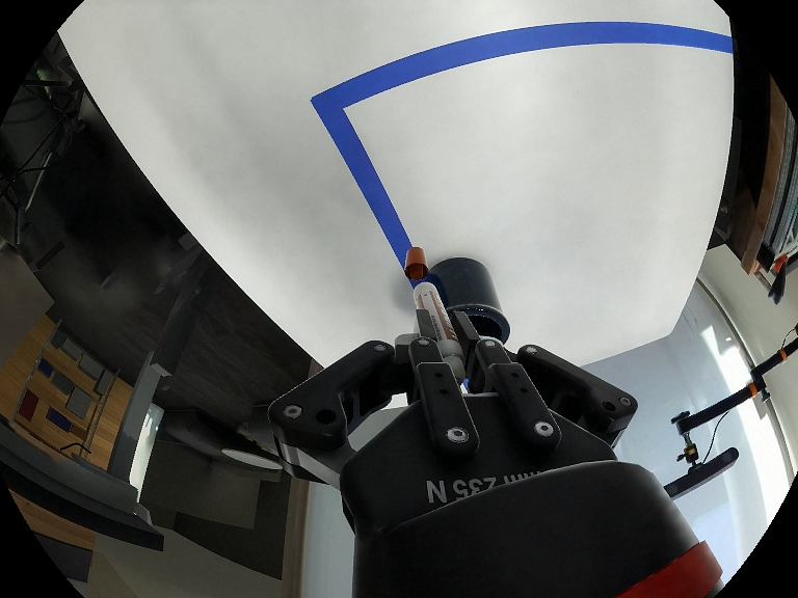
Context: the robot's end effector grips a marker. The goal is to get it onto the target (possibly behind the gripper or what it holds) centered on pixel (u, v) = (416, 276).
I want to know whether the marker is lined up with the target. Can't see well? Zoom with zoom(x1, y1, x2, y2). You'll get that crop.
zoom(360, 250, 470, 360)
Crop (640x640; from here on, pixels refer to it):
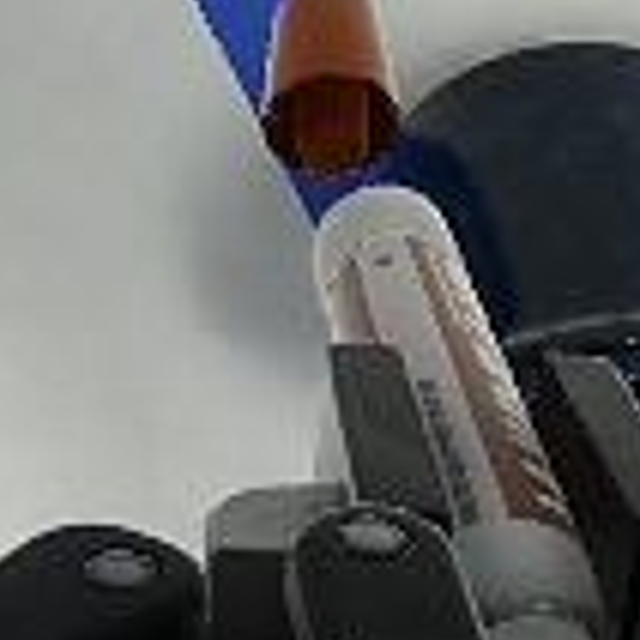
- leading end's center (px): x=380, y=249
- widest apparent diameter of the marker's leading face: 139 px
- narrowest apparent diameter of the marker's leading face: 127 px
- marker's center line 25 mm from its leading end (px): x=409, y=332
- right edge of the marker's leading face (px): x=449, y=243
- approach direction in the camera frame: [0.01, -0.73, 0.69]
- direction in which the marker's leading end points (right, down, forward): [-0.05, -0.40, 0.92]
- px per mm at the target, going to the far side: 5.7
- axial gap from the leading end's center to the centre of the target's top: 0.0113 m
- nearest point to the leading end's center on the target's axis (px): x=335, y=215
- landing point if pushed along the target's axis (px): x=376, y=188
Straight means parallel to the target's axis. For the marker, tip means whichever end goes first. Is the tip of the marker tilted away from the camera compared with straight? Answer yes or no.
yes
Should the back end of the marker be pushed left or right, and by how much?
Left, 5.6°
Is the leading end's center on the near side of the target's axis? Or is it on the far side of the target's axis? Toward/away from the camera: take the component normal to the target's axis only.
far side
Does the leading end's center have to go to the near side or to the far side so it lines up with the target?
near side
